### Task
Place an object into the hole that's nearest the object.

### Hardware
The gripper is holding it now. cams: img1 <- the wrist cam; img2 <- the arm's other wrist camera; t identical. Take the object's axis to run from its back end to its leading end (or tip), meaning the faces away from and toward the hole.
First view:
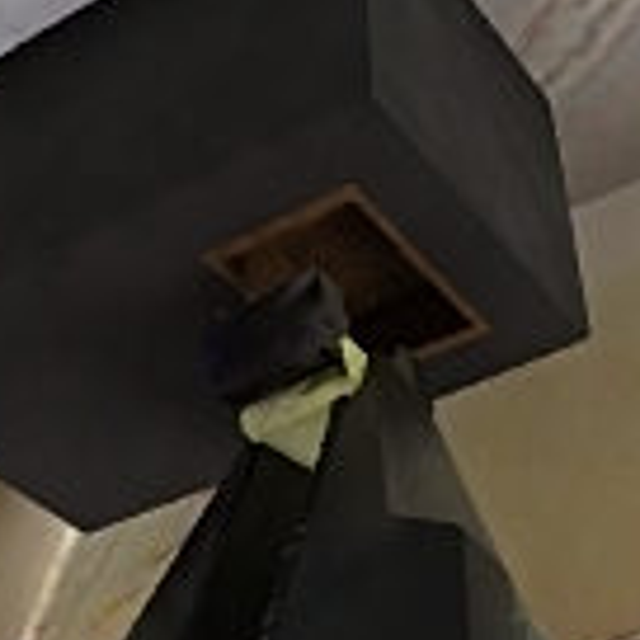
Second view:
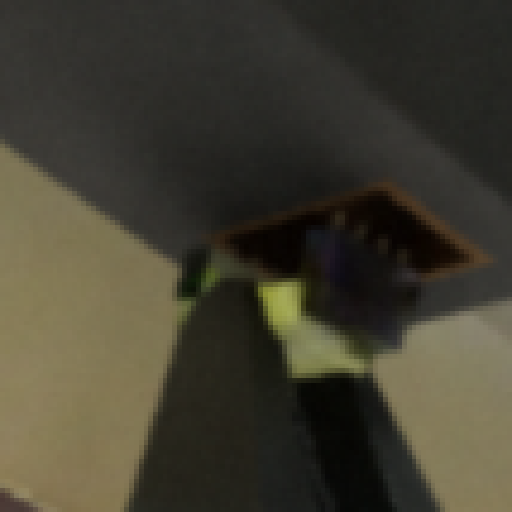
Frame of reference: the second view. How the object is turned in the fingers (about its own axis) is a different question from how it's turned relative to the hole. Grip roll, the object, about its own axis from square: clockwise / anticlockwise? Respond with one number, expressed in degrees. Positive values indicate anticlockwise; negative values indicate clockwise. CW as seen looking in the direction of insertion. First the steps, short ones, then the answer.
Across its leading end, its midline runs from (272, 222) to (340, 263)
Square in the fingers, that would run from (269, 223) to (343, 262)
So it's rolled about 5° clockwise
So: -5
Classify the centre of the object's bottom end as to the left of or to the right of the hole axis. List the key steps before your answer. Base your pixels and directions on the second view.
Leading end at (306, 243), hole at (345, 250)
Gap along the axis ≈ 1.4 mm
Pushed straight in, it lands at (310, 229)
Its miss has a component of 38.9 px to the left
Scale that way ≈ 12.33 px/mm
Offset = 38.9 / 12.33 = 3.2 mm
So: Left
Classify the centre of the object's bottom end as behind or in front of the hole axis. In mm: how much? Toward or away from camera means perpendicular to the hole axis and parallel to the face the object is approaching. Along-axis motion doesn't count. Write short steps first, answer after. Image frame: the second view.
The second view: leading end at (306, 243), hole at (345, 250)
The first view: leading end at (313, 330), hole at (351, 295)
Let g be the gap along the axis, d the offset away from the second view's camera, and s the offset to the right in the second view
s ≈ -3.2 mm
In the second view it looks 0.1 mm out along the axis: 0.87 g + 0.49 d + 0.01 s = 0.1
In the first view it looks -3.1 mm across the axis (right is positive): 0.96 d + 0.27 s = -3.1
Solving: g = 1.5 mm, d = -2.3 mm
So: 2.3 mm in front
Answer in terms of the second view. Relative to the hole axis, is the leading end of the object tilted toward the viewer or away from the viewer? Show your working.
If it were straight, the object would be seen about 61° from end-on
It's seen about 68° from end-on
Its back end leans 68 - 61 = 7° away from the viewer, so its leading end points toward the viewer
So: Toward
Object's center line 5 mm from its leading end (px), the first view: (323, 381)
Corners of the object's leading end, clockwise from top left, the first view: (217, 310), (310, 261), (403, 348), (316, 390)
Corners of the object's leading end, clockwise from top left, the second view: (208, 233), (341, 211), (408, 252), (276, 272)
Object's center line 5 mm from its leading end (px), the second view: (294, 300)
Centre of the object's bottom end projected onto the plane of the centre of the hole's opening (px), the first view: (313, 316)
